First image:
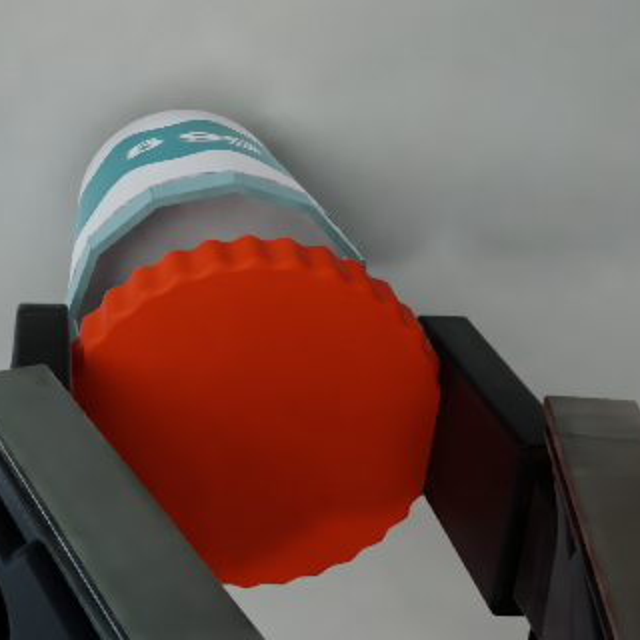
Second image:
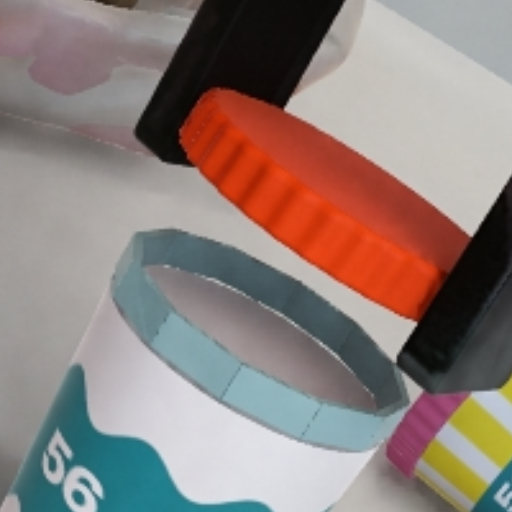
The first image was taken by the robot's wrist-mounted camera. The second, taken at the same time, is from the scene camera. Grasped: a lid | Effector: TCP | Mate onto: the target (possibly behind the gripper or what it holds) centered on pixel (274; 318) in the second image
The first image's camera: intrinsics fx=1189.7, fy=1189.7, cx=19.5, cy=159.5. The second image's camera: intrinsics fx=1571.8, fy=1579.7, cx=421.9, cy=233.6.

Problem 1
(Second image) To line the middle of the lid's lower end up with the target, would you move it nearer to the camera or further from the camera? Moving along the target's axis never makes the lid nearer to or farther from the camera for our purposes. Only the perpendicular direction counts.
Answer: Nearer
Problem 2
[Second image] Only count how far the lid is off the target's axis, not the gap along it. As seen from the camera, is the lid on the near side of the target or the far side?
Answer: far
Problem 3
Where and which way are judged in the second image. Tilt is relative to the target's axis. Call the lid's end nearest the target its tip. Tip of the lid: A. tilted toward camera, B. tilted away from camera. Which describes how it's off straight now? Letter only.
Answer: A
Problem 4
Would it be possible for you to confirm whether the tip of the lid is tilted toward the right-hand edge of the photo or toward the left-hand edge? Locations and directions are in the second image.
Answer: It is tilted toward the left-hand edge.
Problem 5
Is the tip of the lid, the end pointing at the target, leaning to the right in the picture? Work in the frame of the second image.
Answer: No
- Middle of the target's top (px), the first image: (219, 329)
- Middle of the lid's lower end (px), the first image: (242, 402)
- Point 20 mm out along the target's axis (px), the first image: (242, 398)
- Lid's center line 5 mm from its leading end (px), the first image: (248, 423)
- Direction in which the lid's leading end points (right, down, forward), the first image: [0.02, -0.37, 0.93]
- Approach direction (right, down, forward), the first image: [0.01, -0.32, 0.95]
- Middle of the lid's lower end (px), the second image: (333, 232)
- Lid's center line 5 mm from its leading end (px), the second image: (352, 203)
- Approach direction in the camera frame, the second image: [-0.52, 0.82, 0.21]
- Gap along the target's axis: 1.4 cm
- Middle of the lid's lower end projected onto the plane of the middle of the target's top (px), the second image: (283, 313)
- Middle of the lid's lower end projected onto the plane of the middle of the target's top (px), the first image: (226, 354)
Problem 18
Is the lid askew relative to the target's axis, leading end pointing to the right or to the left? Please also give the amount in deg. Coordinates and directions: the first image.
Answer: Right, 1.4°
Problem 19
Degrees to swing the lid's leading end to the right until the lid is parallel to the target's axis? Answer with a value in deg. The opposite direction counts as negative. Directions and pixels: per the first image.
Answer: -1.4
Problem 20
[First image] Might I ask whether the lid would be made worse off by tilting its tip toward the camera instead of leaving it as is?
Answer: Yes
